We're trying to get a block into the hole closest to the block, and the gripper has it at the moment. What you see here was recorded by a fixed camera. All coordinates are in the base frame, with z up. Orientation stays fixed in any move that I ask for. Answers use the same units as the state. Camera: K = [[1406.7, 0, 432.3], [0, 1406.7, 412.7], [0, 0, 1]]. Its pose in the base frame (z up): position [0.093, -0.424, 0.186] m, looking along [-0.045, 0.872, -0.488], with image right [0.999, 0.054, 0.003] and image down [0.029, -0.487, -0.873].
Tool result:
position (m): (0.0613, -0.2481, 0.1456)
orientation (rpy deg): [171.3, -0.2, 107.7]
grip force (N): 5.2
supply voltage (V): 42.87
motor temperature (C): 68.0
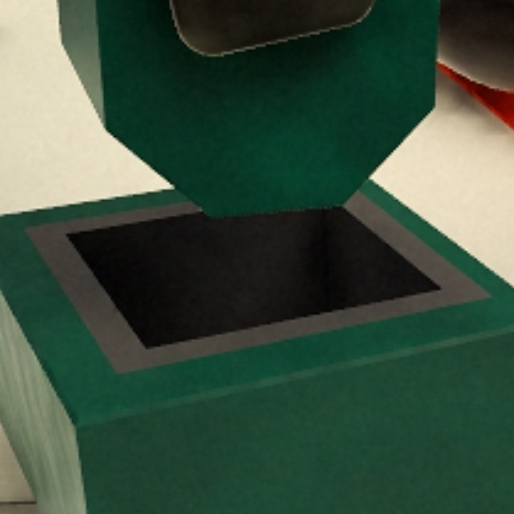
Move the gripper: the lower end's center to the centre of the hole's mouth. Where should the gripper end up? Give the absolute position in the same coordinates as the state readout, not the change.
(0.0611, -0.2476, 0.1311)
